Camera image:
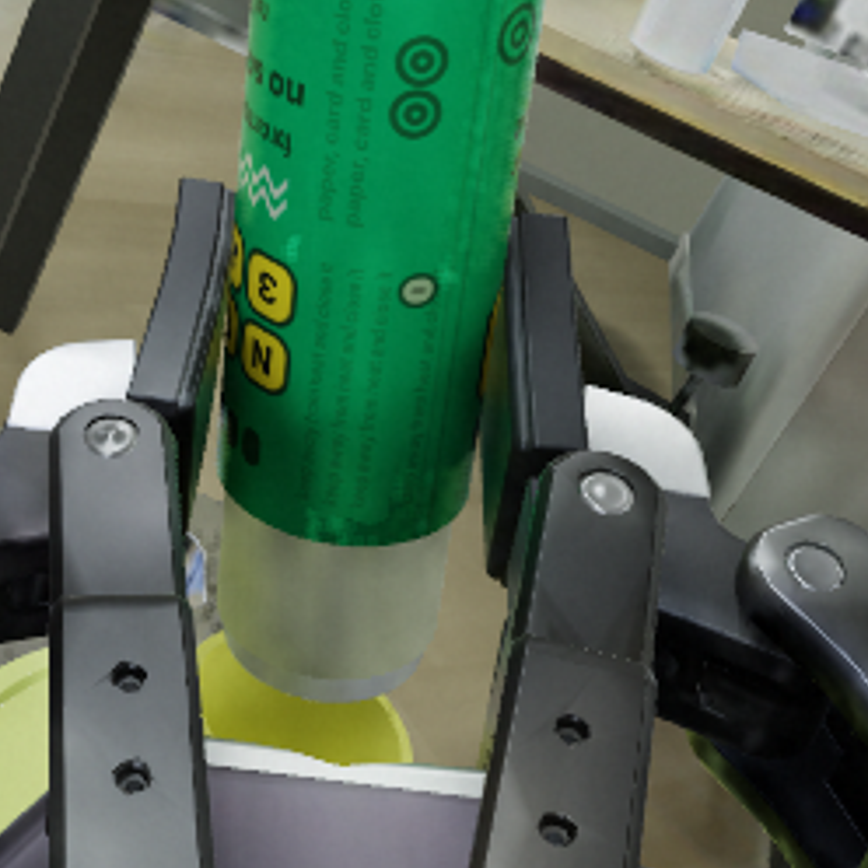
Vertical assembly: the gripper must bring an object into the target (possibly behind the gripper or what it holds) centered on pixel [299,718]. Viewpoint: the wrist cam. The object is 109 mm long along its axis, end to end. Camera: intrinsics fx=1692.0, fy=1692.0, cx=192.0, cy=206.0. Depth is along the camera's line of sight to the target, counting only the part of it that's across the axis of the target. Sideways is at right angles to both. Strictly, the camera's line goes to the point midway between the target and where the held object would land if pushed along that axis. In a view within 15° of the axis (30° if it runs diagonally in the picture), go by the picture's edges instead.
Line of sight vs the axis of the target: 51°
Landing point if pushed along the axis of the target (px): (290, 694)
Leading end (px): (322, 636)
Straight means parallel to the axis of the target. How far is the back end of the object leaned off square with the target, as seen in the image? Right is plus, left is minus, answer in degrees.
-18°
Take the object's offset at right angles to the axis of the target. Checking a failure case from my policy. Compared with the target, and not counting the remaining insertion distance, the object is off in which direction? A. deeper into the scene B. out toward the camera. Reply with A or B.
A
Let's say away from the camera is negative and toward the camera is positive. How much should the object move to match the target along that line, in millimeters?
+3.0 mm
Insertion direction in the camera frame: [-0.37, 0.82, 0.43]
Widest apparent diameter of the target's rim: 225 px
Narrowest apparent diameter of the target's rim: 139 px
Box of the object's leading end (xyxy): [223, 573, 423, 706]
